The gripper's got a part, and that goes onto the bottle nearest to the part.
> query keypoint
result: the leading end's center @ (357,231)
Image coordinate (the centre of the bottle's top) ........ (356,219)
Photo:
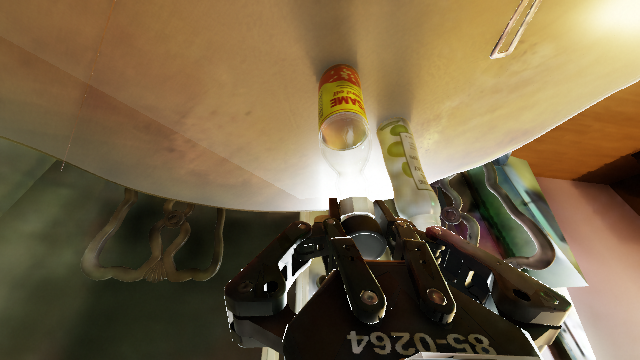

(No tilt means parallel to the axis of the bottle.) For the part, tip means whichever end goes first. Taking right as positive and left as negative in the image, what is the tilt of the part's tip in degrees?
-5°

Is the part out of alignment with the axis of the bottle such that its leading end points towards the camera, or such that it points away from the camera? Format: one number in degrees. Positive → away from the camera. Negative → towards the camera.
27

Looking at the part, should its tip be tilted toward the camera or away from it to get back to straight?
toward
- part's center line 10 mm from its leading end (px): (360,241)
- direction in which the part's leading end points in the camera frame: [-0.01, -0.49, 0.87]
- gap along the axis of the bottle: 10 mm
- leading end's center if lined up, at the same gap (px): (358,231)
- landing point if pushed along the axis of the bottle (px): (356,219)
